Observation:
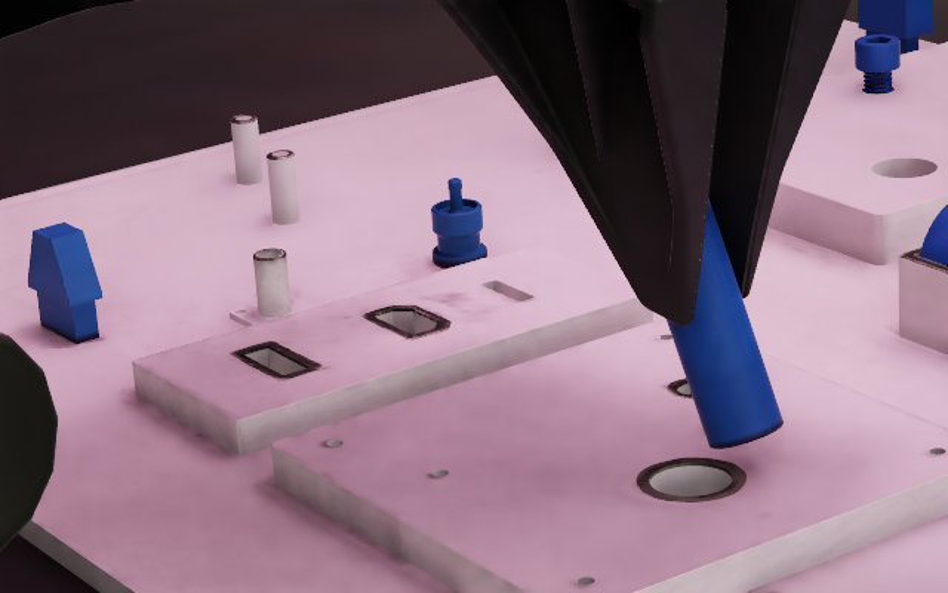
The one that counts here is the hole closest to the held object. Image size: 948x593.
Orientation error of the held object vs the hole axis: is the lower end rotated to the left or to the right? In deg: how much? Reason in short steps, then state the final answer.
Lower end at [747, 436]
30 mm back along its center line: [700, 297]
If it were straight, that would be at [742, 298]
The difference has a component of 41.7 px to the left
At about 4.98 px/mm, that's 41.7 / 4.98 = 8.4 mm
Its top leans asin(8.4 / 30) = 16° that way, so its lower end points to the right
Answer: Right, 16°
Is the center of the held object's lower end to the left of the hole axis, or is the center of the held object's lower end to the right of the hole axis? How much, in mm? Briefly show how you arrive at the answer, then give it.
Lower end at [747, 436], hole at [690, 479]
Gap along the axis ≈ 6.7 mm
Pushed straight in, it lands at [748, 466]
Its miss has a component of 57.8 px to the right
Scale that way ≈ 4.92 px/mm
Offset = 57.8 / 4.92 = 11.7 mm
Answer: Right, 11.7 mm
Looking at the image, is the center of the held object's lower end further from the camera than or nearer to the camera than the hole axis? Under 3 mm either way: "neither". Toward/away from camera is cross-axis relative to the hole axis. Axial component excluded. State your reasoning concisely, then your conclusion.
Lower end at [747, 436], hole at [690, 479]
Gap along the axis ≈ 6.7 mm
Pushed straight in, it lands at [748, 466]
Its miss has a component of 10.4 px further from the camera
Scale that way ≈ 1.99 px/mm
Offset = 10.4 / 1.99 = 5.2 mm
Answer: Further
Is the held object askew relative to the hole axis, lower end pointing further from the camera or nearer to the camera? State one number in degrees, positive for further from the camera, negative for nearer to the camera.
-13
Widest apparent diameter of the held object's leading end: 78 px
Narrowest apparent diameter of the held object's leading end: 13 px
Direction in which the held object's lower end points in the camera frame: [0.32, 0.94, 0.09]
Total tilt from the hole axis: 21°
